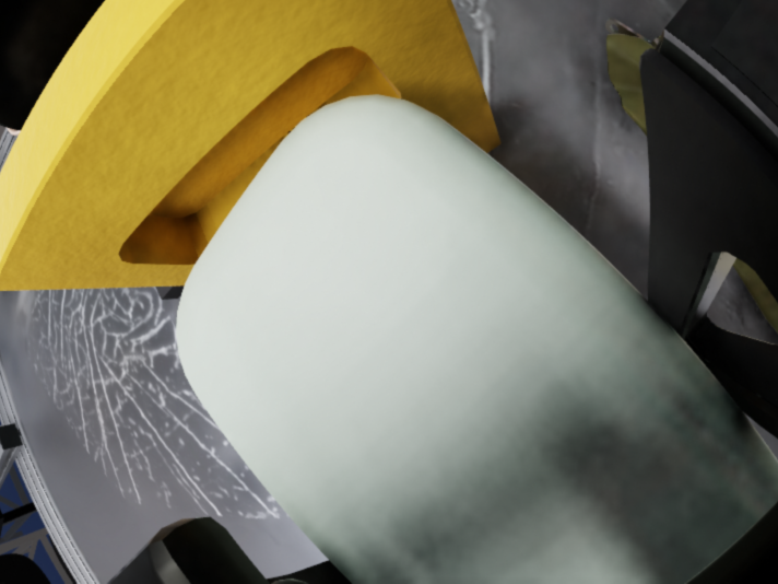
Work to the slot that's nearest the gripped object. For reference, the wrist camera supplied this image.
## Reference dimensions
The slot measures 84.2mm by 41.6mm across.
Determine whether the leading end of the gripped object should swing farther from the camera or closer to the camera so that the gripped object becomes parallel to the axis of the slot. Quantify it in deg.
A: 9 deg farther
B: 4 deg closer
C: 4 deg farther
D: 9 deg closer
D
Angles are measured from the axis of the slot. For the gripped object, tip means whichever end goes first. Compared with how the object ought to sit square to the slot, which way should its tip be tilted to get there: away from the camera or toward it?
Toward it
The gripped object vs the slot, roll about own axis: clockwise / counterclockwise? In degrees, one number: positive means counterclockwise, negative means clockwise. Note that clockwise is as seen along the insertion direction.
-1
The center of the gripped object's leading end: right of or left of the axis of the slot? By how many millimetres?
0.3 mm right
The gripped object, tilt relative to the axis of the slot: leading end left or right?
left
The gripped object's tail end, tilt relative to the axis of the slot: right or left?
right
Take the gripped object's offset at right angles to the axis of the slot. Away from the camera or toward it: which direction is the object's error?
Away from the camera.
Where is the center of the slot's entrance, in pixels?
(254, 178)
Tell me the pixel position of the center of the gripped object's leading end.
(271, 212)
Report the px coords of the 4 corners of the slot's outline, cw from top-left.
(106, 263), (346, 31), (411, 105), (208, 265)
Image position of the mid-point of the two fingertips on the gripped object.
(537, 476)
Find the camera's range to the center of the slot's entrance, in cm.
11.1 cm
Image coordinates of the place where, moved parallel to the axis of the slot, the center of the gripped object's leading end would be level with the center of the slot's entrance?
(257, 181)
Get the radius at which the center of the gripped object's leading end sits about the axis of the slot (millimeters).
2.0
